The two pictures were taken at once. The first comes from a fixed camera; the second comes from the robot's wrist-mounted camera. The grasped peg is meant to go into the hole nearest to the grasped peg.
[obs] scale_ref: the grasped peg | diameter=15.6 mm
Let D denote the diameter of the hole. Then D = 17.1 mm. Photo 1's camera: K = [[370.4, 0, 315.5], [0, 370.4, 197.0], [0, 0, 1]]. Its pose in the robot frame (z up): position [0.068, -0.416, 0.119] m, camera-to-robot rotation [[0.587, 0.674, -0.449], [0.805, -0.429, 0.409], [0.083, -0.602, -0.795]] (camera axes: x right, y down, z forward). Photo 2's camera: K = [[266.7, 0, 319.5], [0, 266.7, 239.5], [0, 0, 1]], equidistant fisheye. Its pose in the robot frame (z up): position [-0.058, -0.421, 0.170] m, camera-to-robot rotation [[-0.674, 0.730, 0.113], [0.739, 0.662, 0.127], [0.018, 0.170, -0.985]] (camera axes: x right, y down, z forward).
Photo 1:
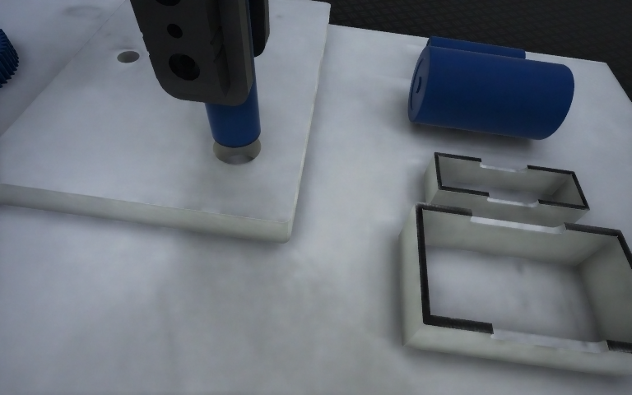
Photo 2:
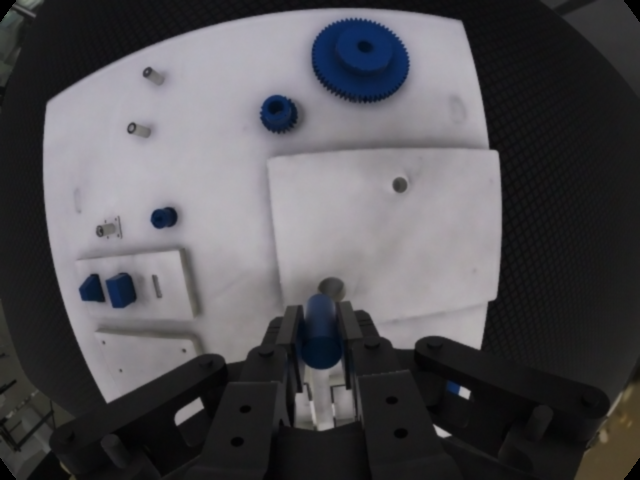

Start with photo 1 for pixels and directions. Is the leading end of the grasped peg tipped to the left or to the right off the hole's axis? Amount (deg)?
2° right
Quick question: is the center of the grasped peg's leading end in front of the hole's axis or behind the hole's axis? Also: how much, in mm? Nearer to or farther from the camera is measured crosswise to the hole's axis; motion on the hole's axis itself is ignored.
8 mm in front
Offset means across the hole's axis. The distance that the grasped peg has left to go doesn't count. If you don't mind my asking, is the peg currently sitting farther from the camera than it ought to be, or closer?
closer
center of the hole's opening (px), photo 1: [237, 146]
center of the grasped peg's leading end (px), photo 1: [236, 131]
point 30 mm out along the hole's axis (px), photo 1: [228, 76]
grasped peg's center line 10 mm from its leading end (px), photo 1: [232, 107]
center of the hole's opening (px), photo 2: [331, 291]
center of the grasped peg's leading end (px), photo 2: [320, 306]
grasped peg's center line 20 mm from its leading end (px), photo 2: [320, 322]
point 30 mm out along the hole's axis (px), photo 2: [335, 312]
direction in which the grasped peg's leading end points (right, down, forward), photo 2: [-0.01, -0.14, 0.99]
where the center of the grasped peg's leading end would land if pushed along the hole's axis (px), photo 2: [319, 296]
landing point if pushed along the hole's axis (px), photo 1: [240, 162]
